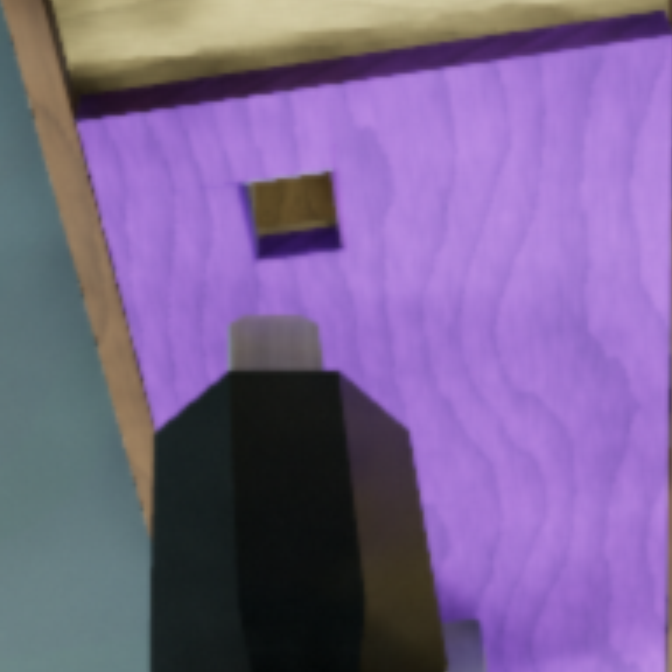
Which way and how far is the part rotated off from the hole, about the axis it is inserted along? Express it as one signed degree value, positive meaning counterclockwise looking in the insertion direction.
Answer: -9.6°
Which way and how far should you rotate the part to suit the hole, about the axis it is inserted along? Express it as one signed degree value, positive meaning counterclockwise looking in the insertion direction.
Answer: +9.6°
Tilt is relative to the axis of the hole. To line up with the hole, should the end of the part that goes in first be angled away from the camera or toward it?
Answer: toward
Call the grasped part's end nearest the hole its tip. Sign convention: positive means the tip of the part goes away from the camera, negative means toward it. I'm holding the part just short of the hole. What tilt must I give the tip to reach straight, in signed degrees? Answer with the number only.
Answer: -2.4
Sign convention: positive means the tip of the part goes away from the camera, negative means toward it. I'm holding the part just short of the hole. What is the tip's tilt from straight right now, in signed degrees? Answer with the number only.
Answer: 2.4
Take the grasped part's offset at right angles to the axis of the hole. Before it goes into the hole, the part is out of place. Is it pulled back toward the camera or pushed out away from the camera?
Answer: Pulled back
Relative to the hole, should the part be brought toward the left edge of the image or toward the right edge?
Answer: It should be brought toward the right edge.
